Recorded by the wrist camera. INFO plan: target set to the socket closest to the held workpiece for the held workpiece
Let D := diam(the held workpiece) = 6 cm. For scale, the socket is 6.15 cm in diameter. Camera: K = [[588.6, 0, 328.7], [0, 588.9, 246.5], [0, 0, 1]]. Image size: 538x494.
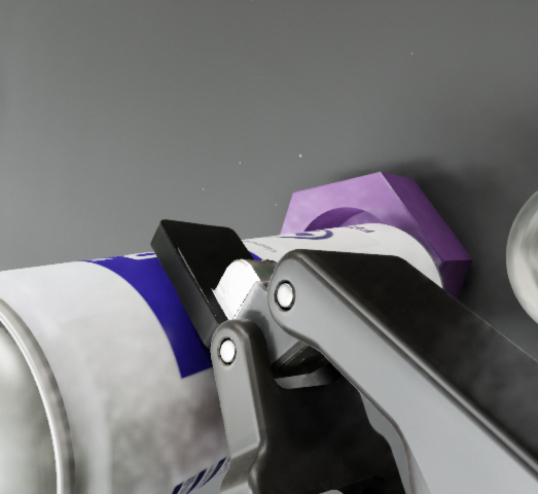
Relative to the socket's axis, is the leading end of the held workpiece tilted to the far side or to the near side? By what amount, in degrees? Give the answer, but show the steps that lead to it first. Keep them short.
Leading end at [380, 292]
50 mm back along its center line: [316, 315]
If it were straight, that would be at [311, 301]
The difference has a component of 2.8 px to the near side
At about 2.26 px/mm, that's 2.8 / 2.26 = 1.2 mm
Its rear end leans asin(1.2 / 50) = 1° that way, so its leading end points to the far side
Answer: 1 deg to the far side

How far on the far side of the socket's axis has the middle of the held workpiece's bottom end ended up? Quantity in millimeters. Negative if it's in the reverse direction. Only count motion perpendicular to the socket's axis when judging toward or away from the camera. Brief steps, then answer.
Leading end at [380, 292], socket at [344, 274]
Gap along the axis ≈ 6.2 mm
Pushed straight in, it lands at [387, 291]
Its miss has a component of 41.9 px to the near side
Scale that way ≈ 1.91 px/mm
Offset = 41.9 / 1.91 = 21.9 mm
Answer: -21.9

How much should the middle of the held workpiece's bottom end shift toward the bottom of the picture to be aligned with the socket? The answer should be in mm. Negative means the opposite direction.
-9.6

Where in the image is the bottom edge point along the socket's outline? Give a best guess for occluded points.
[350, 341]

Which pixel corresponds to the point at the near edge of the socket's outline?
[403, 268]

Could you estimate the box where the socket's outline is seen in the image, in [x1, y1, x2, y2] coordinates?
[291, 207, 403, 341]

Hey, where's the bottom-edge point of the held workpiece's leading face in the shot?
[390, 359]

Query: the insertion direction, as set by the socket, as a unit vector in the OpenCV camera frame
[0.57, 0.00, 0.82]

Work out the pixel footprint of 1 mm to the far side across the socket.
1.8
